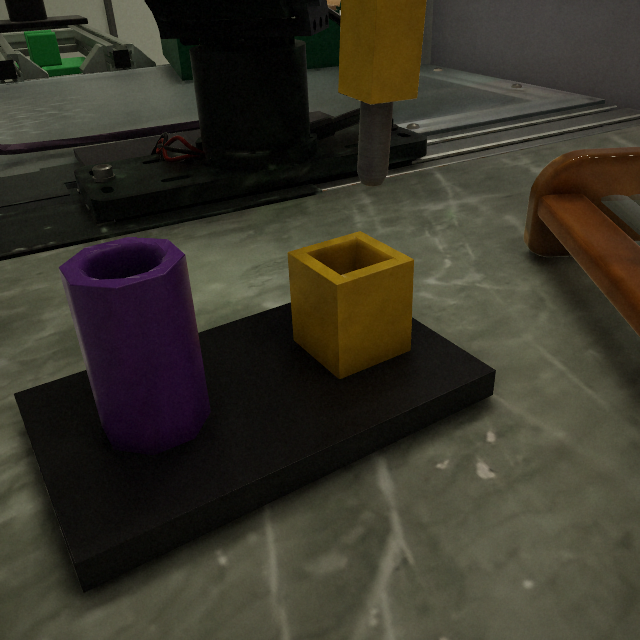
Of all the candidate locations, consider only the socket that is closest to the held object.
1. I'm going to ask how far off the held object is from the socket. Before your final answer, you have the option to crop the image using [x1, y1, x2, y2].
[220, 10, 560, 350]
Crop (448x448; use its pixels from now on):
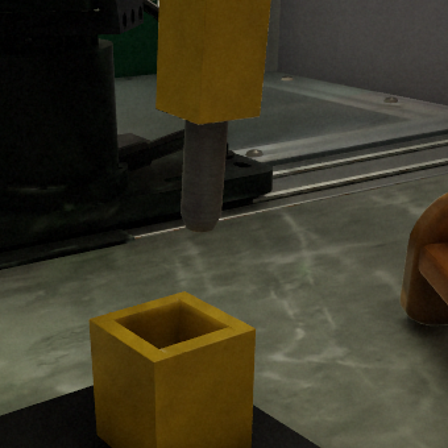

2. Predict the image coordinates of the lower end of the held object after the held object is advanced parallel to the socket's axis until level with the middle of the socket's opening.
(199, 327)

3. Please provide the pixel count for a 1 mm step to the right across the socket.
4.7

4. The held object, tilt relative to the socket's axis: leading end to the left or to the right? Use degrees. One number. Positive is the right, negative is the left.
-3

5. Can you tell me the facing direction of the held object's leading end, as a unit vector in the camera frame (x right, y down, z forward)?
[-0.02, 0.85, 0.53]

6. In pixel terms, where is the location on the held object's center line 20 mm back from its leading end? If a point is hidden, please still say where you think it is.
(206, 124)

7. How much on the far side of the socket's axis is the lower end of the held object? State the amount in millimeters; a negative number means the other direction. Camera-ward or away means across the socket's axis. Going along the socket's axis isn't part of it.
-2.4

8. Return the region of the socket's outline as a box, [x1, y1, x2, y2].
[116, 301, 226, 347]

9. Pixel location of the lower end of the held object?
(200, 228)

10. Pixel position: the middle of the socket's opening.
(170, 323)

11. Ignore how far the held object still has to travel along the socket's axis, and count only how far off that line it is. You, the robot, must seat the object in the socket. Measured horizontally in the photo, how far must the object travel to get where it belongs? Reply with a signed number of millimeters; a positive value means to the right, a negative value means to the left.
-6.2 mm

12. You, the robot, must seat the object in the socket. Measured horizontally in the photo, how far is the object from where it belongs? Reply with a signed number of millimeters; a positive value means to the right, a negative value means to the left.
+6.2 mm

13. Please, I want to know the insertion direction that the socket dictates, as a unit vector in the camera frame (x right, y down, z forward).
[0.04, 0.86, 0.50]

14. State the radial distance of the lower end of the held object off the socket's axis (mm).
6.7 mm
